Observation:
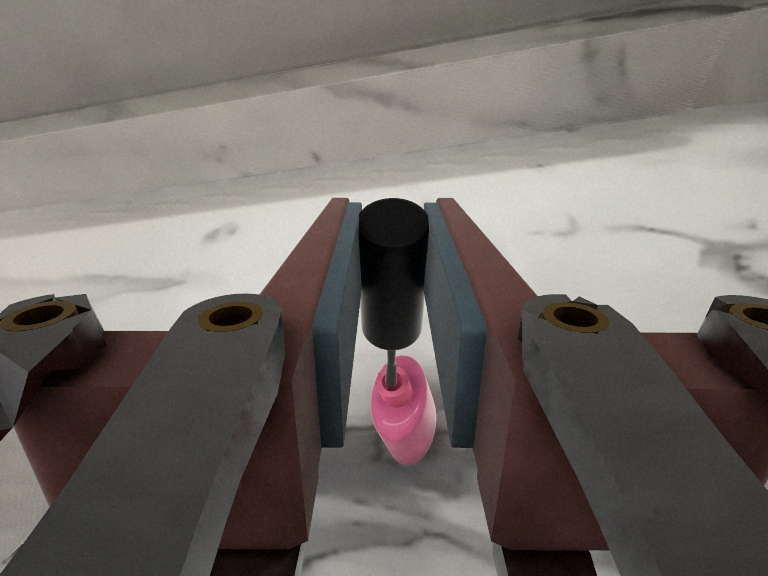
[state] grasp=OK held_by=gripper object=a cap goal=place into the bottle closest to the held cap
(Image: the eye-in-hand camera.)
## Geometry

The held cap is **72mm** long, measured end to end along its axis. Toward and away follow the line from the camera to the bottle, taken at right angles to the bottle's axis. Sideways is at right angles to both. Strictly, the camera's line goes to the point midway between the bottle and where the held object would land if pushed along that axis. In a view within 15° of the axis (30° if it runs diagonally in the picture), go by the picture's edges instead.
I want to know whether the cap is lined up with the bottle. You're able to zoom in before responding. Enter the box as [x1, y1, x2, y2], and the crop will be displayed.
[330, 330, 430, 430]
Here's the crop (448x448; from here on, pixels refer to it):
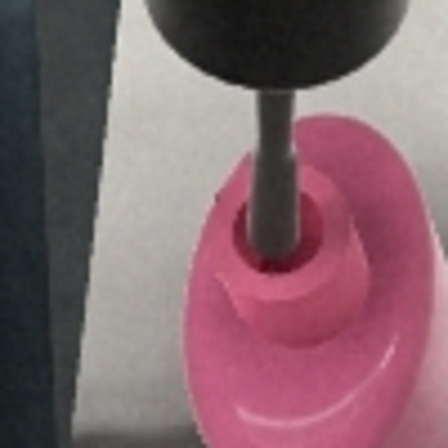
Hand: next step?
Swing the cap's tail end 12° left, pivoting on its leading end. Shift the cap 1 mm away from the camera. Then push it straight in.
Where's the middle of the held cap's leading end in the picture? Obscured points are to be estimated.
(273,234)
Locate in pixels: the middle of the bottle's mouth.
(278,230)
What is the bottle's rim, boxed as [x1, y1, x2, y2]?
[232, 185, 324, 275]
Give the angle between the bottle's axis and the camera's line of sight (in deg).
23°
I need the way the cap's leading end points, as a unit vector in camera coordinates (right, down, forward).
[0.01, 0.63, 0.77]
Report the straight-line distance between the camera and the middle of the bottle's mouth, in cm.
15.7 cm
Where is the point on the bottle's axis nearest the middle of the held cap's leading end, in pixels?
(271,215)
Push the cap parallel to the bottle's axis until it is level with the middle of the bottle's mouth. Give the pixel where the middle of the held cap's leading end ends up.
(280,248)
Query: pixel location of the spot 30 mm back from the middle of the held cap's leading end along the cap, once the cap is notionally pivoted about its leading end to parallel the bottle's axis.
(191,58)
